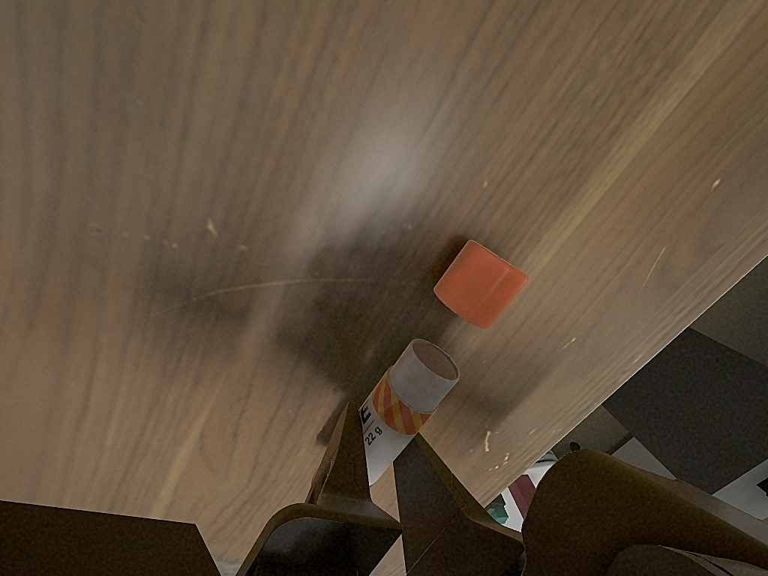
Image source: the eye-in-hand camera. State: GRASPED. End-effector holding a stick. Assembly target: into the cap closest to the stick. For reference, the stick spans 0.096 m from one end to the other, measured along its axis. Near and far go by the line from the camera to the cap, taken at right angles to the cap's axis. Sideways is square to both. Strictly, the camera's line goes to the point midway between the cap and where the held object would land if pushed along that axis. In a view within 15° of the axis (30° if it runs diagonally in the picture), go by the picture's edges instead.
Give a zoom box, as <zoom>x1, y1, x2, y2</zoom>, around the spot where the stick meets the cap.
<zoom>330, 240, 600, 510</zoom>
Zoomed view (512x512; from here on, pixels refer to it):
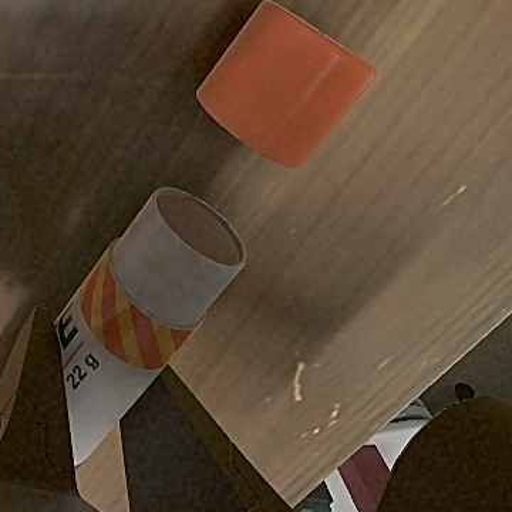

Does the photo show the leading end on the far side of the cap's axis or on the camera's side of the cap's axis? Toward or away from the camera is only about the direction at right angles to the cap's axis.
camera's side

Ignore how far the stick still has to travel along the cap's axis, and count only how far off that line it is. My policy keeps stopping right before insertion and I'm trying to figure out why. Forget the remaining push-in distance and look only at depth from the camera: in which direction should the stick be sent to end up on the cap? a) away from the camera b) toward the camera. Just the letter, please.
a

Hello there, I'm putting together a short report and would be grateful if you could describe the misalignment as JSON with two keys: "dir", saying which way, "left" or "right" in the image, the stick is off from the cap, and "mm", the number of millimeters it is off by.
{"dir": "right", "mm": 5}

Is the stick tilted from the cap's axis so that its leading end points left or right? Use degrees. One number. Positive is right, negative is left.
-1

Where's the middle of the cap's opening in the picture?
(248, 127)

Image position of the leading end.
(199, 224)

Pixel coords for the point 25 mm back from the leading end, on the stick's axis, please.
(140, 300)

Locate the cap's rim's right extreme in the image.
(298, 164)

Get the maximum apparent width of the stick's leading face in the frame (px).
116

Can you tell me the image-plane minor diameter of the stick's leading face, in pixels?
46

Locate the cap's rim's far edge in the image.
(256, 118)

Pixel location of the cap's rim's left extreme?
(201, 92)

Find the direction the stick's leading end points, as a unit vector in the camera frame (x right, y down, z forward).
[0.50, -0.80, -0.32]

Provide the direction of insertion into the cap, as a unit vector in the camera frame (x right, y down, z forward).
[0.51, -0.80, -0.32]

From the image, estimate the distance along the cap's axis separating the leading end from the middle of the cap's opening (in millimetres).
23

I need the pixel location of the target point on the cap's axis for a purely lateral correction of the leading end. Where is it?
(189, 203)

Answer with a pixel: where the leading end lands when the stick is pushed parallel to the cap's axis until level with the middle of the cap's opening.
(263, 145)

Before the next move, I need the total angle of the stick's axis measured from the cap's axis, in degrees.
1
